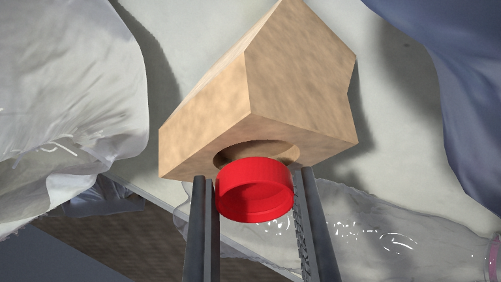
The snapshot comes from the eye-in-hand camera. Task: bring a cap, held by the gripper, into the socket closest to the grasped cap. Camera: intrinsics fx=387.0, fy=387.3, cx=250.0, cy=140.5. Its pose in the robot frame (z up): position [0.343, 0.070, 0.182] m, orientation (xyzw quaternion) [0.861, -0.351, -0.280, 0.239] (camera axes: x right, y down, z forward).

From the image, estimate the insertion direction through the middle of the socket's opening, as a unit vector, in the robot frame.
[0.09, 0.56, -0.82]
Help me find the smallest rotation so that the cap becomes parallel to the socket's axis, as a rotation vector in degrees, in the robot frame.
[11, -10, -6]
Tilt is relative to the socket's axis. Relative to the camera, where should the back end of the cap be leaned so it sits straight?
Away from the camera
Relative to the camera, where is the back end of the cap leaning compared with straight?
Toward the camera
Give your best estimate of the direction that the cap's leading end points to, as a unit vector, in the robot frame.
[-0.11, 0.39, -0.92]
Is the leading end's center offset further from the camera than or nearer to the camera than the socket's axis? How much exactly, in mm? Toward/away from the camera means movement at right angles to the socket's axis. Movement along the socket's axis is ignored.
nearer, 0.6 mm
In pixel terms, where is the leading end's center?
(253, 179)
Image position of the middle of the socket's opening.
(256, 158)
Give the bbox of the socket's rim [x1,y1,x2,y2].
[212, 139, 300, 174]
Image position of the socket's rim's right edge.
(300, 153)
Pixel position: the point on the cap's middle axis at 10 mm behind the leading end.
(255, 200)
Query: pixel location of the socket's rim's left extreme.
(213, 163)
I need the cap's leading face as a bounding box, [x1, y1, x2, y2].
[215, 155, 291, 199]
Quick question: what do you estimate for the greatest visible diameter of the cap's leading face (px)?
76 px
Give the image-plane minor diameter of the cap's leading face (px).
44 px
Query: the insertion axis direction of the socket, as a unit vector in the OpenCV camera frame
[-0.10, -0.90, 0.42]
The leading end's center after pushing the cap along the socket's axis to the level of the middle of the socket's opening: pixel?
(251, 158)
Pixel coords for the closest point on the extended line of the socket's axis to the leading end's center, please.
(259, 178)
